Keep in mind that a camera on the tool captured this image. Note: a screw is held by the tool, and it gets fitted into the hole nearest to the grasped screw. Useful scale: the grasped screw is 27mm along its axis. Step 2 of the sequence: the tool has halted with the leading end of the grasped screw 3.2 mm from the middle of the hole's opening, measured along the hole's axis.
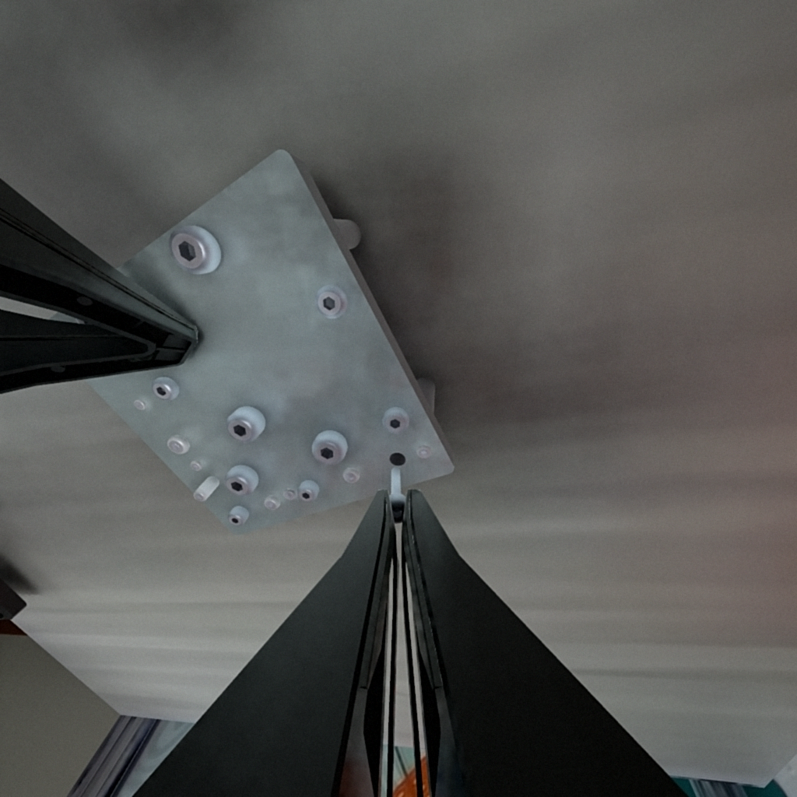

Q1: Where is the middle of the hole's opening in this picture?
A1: (397, 459)

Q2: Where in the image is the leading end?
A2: (395, 470)

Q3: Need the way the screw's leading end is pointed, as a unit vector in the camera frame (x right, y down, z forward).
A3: [-0.02, -0.25, 0.97]

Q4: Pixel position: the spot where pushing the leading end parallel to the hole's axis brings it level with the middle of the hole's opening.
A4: (396, 464)

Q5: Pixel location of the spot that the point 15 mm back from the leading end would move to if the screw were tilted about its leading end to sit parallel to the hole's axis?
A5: (389, 499)

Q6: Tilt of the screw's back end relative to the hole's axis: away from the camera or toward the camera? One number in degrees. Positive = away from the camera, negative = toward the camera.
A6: -14.4

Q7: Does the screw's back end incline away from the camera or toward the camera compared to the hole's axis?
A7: toward

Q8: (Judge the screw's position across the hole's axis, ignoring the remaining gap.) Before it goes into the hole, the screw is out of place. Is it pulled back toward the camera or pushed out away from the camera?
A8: Pushed out

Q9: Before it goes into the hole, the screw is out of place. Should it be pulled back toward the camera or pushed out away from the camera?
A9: Pulled back

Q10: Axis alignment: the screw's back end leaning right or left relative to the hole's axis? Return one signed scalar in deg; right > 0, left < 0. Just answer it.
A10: 5.6

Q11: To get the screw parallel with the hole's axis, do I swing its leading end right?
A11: yes

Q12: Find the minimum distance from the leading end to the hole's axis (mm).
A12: 3

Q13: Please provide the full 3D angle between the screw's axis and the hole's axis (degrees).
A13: 15.4
